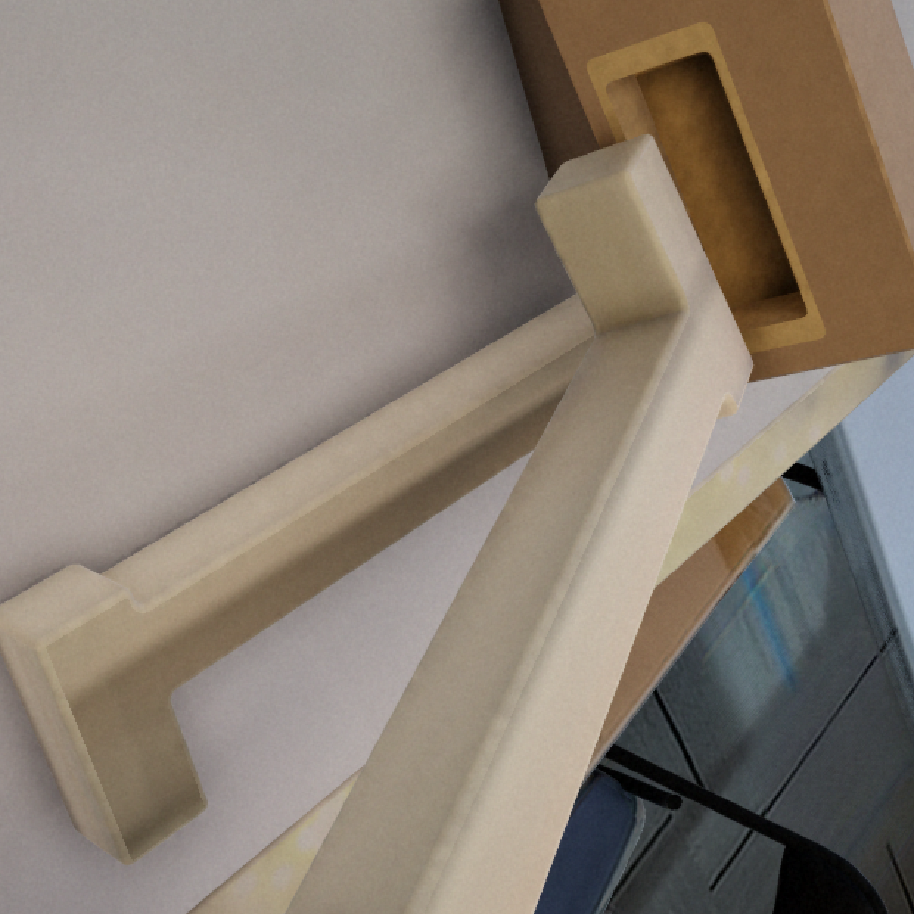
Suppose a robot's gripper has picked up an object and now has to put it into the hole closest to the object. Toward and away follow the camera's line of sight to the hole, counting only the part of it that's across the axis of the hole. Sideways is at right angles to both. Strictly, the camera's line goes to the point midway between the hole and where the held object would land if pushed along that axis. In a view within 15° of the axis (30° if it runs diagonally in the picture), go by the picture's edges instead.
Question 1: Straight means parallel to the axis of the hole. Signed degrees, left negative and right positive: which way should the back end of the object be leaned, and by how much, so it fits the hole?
-6°
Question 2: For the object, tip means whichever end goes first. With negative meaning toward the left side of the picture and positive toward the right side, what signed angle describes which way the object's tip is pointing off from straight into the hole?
-6°
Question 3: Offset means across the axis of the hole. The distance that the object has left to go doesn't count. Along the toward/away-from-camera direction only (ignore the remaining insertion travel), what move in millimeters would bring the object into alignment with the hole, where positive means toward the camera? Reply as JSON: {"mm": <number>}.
{"mm": 12.3}
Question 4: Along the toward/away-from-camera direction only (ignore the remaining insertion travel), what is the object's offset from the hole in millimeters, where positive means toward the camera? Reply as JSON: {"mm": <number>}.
{"mm": -12.3}
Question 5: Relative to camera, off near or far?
Far
